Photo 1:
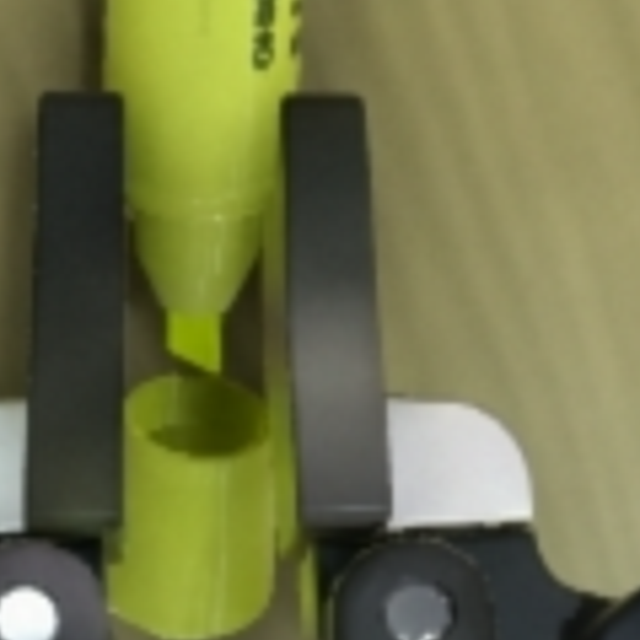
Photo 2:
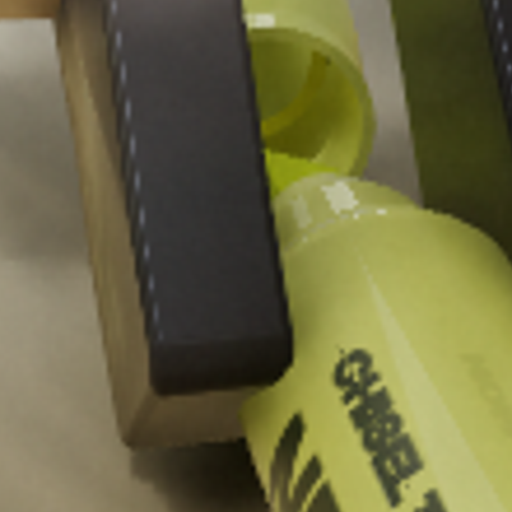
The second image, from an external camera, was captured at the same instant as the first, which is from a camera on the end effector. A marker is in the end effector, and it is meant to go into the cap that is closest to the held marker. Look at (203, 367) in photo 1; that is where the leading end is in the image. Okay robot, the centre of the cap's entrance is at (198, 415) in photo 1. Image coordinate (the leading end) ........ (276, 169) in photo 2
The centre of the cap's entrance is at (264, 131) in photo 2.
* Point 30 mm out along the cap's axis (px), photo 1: (225, 142)
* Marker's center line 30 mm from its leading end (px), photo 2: (403, 428)
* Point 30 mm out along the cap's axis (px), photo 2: (347, 365)
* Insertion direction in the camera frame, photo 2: [-0.11, -0.31, 0.94]
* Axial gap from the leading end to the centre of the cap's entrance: 6 mm
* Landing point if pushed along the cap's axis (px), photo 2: (263, 131)
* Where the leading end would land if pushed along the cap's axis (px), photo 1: (199, 416)

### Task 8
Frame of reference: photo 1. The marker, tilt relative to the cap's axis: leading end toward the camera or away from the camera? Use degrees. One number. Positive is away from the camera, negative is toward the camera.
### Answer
0

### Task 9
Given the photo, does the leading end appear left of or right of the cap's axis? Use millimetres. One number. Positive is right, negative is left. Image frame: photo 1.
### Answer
0

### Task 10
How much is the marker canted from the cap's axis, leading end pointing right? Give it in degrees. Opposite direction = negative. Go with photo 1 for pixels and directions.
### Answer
4

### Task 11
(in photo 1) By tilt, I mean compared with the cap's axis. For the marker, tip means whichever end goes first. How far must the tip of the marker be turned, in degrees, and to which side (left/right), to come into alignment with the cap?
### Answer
4 degrees, left
